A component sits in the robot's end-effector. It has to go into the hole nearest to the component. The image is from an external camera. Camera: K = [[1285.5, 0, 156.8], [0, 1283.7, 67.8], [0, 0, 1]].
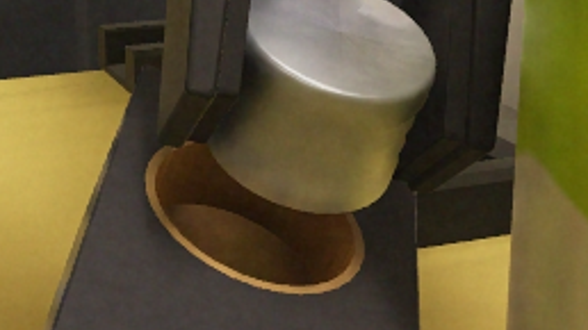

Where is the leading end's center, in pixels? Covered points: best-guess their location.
[295, 150]

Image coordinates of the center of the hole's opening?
[255, 209]

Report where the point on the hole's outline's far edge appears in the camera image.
[280, 159]

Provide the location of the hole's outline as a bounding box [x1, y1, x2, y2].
[154, 142, 354, 285]

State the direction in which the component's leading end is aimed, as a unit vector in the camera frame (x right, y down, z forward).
[-0.22, 0.78, 0.58]

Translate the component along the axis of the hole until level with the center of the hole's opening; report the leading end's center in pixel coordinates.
[268, 206]

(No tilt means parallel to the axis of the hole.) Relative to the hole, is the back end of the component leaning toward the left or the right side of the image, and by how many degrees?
Toward the left side, 4 degrees

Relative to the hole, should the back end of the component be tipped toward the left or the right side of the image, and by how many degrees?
Toward the right side, 4 degrees

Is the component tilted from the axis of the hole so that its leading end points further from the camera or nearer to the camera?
further

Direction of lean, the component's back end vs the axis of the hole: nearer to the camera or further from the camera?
nearer

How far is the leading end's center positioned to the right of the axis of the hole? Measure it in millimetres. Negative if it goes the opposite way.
+1.5

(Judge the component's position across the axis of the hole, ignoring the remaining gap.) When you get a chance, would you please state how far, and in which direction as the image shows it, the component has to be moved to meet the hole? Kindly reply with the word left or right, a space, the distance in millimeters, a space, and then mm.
left 1.5 mm

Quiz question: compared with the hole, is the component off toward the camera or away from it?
Away from it

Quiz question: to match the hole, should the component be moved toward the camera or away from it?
Toward it
